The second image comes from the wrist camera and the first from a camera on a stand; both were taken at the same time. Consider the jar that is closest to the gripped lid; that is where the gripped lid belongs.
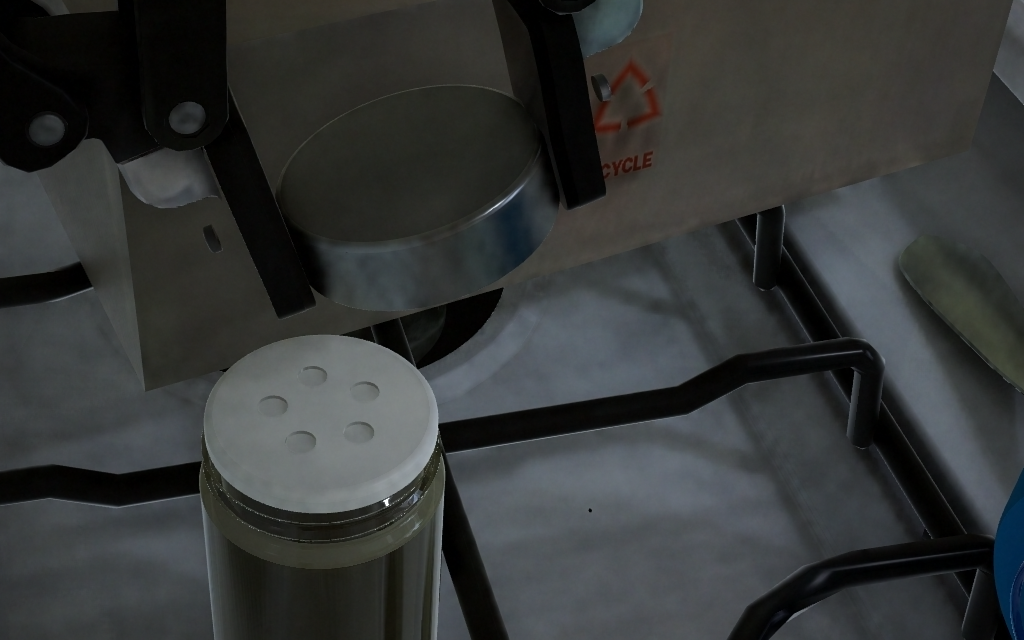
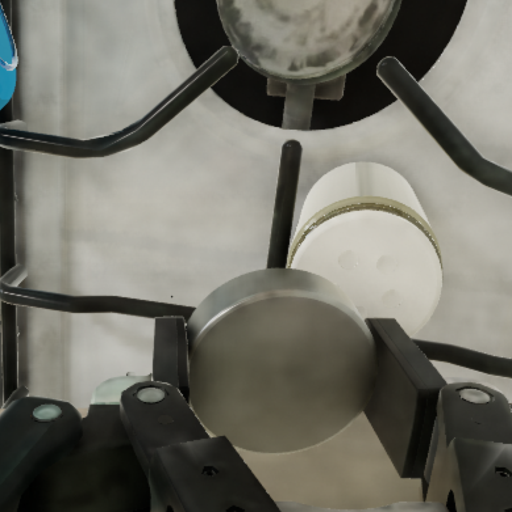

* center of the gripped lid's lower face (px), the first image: (428, 224)
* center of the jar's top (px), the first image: (321, 409)
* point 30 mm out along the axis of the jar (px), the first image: (318, 272)
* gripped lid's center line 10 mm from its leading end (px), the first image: (412, 175)
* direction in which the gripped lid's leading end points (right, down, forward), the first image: [0.22, 0.75, 0.62]
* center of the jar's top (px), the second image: (363, 286)
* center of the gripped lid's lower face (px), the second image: (271, 350)
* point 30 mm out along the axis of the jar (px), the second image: (366, 324)
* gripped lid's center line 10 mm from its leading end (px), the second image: (278, 372)
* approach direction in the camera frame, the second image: [0.26, -0.37, 0.89]
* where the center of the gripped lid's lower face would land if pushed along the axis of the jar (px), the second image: (281, 313)
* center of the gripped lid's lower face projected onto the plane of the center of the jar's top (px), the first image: (423, 349)
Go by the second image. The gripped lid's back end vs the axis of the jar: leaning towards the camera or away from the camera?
away
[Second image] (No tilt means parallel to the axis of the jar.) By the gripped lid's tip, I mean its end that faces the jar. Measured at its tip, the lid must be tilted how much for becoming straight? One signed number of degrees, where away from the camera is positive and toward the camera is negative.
+7.2°
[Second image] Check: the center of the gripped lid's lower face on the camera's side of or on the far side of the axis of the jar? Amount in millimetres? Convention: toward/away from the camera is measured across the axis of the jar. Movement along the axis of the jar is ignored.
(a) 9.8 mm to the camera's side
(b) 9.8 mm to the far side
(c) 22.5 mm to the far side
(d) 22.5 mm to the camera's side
b
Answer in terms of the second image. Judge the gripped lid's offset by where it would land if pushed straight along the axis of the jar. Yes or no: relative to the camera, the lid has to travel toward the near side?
Yes
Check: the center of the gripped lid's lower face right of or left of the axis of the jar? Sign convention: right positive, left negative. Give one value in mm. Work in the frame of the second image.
-20.9
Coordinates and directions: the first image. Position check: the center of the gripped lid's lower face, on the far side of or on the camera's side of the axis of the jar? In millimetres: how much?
15.1 mm to the far side
